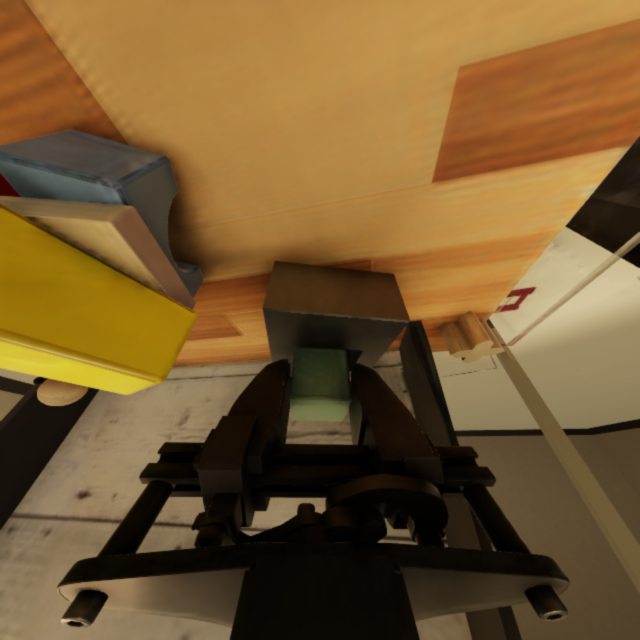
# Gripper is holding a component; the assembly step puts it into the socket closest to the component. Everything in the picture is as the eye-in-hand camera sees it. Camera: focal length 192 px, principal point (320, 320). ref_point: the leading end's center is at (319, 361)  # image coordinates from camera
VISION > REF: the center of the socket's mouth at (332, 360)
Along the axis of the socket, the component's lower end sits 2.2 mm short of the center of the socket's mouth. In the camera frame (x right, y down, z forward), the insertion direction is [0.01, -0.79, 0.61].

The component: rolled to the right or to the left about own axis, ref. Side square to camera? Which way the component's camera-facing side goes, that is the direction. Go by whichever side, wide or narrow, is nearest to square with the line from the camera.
right
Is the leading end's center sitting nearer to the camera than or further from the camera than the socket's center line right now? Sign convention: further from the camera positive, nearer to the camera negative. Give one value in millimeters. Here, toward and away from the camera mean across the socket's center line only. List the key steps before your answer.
Leading end at (319, 361), socket at (332, 360)
Gap along the axis ≈ 2.2 mm
Pushed straight in, it lands at (319, 358)
Its miss has a component of 2.4 px nearer to the camera
Scale that way ≈ 0.71 px/mm
Offset = 2.4 / 0.71 = 3.4 mm
So: -3.4
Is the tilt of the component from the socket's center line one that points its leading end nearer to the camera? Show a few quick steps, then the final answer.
If it were straight, the component would be seen about 64° from end-on
It's seen about 56° from end-on
Its back end leans 64 - 56 = 8° nearer to the camera, so its leading end points further from the camera
So: no
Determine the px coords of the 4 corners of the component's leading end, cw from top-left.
(294, 345), (346, 348), (339, 374), (295, 373)
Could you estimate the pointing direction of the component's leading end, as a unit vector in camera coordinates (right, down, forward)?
[0.00, -0.69, 0.72]
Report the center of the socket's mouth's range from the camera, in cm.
12.6 cm
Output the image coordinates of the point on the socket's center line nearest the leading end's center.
(332, 363)
